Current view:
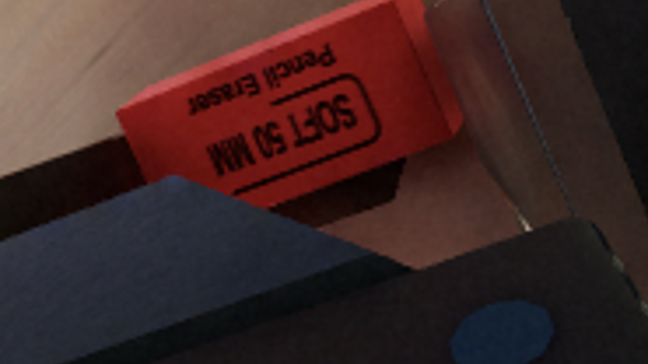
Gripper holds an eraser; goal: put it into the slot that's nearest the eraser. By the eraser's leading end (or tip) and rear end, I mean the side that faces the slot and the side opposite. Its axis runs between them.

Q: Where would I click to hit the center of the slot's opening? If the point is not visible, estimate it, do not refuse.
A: [255, 227]

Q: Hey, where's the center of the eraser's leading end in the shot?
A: [322, 177]

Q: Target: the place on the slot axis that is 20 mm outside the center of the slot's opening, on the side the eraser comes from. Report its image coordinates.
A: [194, 109]

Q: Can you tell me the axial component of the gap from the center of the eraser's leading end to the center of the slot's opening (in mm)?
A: 2.4 mm

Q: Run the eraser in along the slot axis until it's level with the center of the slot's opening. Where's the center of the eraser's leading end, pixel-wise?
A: [329, 190]

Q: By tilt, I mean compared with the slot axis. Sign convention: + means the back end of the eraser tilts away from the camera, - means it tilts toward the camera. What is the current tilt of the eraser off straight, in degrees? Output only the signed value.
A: +11

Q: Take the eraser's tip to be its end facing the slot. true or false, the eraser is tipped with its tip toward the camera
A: true

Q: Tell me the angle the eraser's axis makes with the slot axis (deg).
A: 11°
